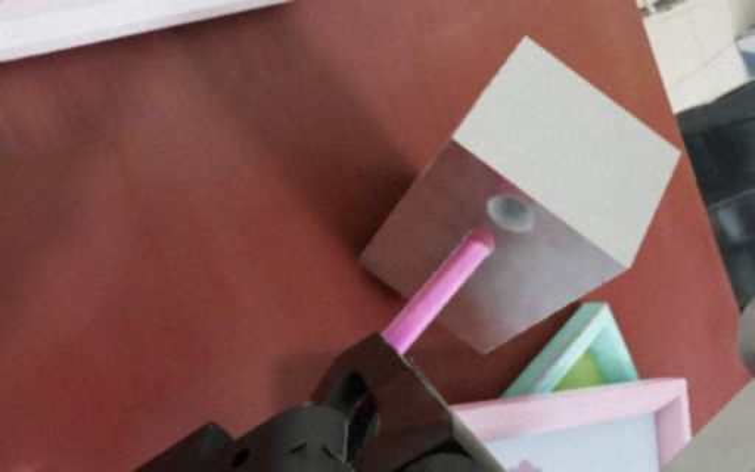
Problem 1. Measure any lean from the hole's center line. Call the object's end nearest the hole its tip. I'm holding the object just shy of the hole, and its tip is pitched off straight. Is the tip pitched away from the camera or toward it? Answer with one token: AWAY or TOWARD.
TOWARD
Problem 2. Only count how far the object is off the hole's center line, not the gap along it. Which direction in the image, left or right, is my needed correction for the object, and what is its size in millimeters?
Right, 2.6 mm
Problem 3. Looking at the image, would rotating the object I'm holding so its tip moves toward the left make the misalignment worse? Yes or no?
No
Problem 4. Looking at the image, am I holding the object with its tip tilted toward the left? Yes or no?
No
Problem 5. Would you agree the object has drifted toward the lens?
No
